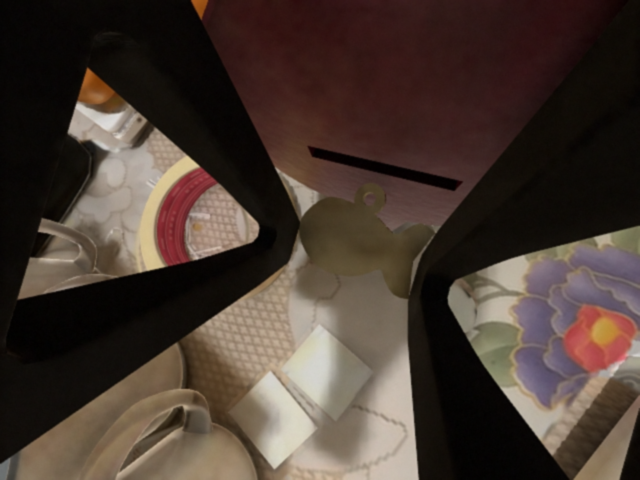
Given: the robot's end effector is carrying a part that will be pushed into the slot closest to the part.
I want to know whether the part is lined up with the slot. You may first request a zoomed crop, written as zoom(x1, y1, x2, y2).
zoom(220, 90, 520, 390)
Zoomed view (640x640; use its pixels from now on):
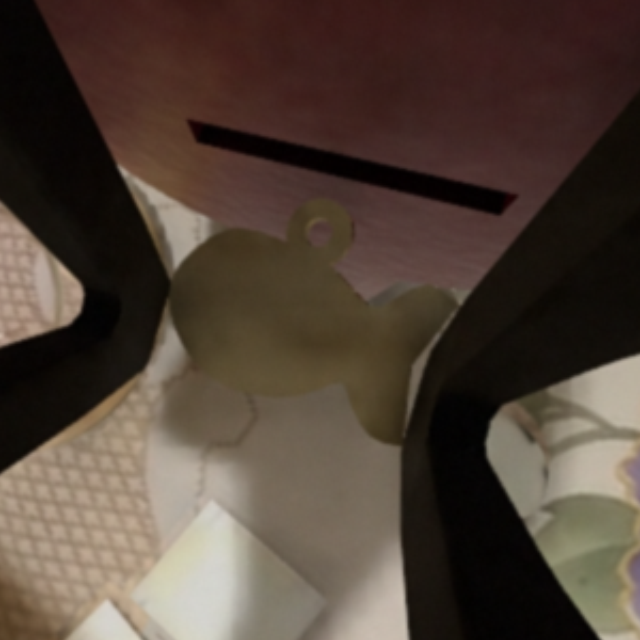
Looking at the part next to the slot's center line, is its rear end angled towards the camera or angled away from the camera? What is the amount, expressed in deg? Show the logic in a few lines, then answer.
If it were straight, the part would be seen about 68° from end-on
It's seen about 82° from end-on
Its rear end leans 82 - 68 = 14° away from the camera, so its leading end points towards the camera
So: 14 deg away
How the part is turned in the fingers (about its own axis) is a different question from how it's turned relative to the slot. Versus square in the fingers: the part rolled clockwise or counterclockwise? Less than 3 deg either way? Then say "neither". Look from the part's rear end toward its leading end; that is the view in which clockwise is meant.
Counterclockwise
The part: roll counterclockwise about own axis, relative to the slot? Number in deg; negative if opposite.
11
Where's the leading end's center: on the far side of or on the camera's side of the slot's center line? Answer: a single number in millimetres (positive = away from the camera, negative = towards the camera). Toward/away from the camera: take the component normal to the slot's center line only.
-0.3
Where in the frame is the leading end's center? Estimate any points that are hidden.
(330, 200)
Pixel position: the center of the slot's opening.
(338, 165)
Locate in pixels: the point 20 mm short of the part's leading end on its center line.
(287, 336)
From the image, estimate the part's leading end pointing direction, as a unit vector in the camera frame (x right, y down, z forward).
[0.28, -0.95, -0.14]
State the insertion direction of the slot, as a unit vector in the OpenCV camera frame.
[0.34, -0.94, 0.09]
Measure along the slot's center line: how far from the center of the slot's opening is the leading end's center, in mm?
5.4 mm
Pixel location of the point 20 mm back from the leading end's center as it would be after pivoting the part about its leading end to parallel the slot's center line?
(283, 335)
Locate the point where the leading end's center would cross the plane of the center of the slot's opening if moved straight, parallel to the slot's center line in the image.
(342, 165)
